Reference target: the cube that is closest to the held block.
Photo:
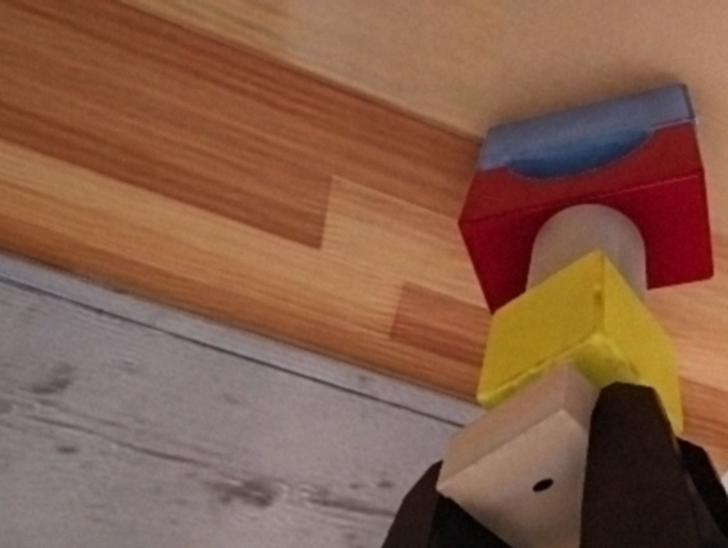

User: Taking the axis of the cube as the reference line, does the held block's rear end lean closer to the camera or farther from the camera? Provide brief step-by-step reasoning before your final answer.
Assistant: If it were straight, the held block would be seen about 46° from end-on
It's seen about 44° from end-on
Its rear end leans 46 - 44 = 2° closer to the camera, so its leading end points farther from the camera
So: Closer

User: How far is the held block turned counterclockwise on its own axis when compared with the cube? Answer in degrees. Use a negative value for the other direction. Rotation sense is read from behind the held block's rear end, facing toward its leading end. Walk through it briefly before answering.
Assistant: Across its leading end, its midline runs from [504, 398] to [607, 490]
Matched to the cube, that would run from [510, 395] to [601, 493]
So it's rolled about 5° counterclockwise
So: 5

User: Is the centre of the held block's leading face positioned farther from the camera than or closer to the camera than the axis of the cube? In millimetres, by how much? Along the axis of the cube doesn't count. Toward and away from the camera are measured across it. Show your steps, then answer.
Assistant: Leading end at [558, 446], cube at [579, 419]
Gap along the axis ≈ 4.4 mm
Pushed straight on, it lands at [559, 430]
Its miss has a component of 11.8 px farther from the camera
Scale that way ≈ 3.75 px/mm
Offset = 11.8 / 3.75 = 3.1 mm
So: Farther, 3.1 mm

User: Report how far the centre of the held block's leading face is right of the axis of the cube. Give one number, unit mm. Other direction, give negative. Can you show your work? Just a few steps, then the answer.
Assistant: Leading end at [558, 446], cube at [579, 419]
Gap along the axis ≈ 4.4 mm
Pushed straight on, it lands at [559, 430]
Its miss has a component of 18.8 px left
Scale that way ≈ 5.27 px/mm
Offset = 18.8 / 5.27 = 3.6 mm
So: -3.6

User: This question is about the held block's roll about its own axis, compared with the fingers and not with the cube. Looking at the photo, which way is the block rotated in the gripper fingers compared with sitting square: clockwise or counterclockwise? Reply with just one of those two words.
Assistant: counterclockwise

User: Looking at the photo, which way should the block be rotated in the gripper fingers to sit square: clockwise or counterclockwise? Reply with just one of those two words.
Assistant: clockwise

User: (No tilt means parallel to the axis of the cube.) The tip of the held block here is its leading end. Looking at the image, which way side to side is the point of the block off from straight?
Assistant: Right

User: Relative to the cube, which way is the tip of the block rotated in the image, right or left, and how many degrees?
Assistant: Right, 2 degrees

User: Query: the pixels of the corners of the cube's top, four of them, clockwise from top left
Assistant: [473, 401], [598, 334], [684, 437], [563, 488]

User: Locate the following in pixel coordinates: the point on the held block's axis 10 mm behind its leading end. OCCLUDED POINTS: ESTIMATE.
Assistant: [553, 485]

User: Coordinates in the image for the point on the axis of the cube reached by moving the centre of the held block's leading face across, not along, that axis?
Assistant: [578, 436]

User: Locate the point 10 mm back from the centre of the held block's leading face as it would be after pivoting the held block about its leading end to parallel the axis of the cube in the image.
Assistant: [555, 487]
